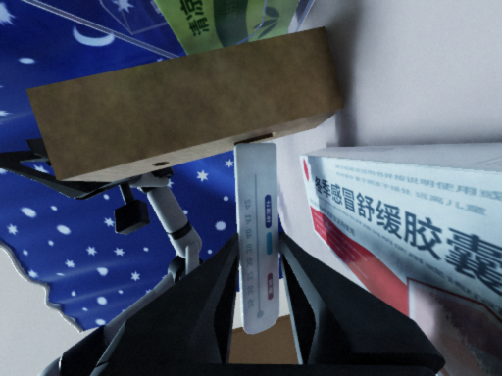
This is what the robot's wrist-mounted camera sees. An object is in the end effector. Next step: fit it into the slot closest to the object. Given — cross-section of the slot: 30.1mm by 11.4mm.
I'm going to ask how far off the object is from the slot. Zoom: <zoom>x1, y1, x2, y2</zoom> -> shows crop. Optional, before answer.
<zoom>170, 50, 390, 270</zoom>
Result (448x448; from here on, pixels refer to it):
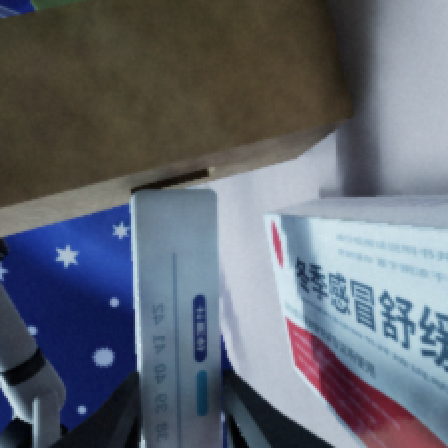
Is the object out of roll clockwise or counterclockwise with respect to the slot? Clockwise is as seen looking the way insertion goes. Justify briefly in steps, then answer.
Across its leading end, its midline runs from x=134, y=189 to x=211, y=190
Matched to the slot, that would run from x=133, y=190 to x=213, y=189
So it's rolled about 11° clockwise
Answer: clockwise
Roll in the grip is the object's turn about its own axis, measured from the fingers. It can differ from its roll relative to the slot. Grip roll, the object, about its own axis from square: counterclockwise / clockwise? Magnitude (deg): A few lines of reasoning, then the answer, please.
Across its leading end, its midline runs from x=134, y=189 to x=211, y=190
Square in the fingers, that would run from x=133, y=191 to x=214, y=188
So it's rolled about 19° clockwise
Answer: 19° clockwise
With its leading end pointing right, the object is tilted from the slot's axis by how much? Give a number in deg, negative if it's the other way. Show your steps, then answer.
Leading end at x=174, y=190
50 mm back along its center line: x=178, y=334
If it were straight, that would be at x=213, y=331
The difference has a component of 34.4 px left
At about 2.85 px/mm, that's 34.4 / 2.85 = 12.1 mm
Its tail end leans asin(12.1 / 50) = 14° that way, so its leading end points right
Answer: 14
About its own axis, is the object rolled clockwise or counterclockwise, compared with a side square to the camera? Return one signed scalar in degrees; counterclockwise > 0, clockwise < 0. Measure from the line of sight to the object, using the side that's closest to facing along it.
-19
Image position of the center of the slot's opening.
x=172, y=182
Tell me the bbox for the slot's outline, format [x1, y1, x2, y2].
[131, 166, 215, 195]
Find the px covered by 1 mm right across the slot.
2.9
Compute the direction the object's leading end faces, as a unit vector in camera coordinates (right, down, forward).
[-0.04, -0.99, -0.11]
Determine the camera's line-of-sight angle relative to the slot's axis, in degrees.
76
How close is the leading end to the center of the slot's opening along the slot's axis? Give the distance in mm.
3.5 mm
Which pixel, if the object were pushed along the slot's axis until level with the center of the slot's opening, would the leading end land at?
x=171, y=179
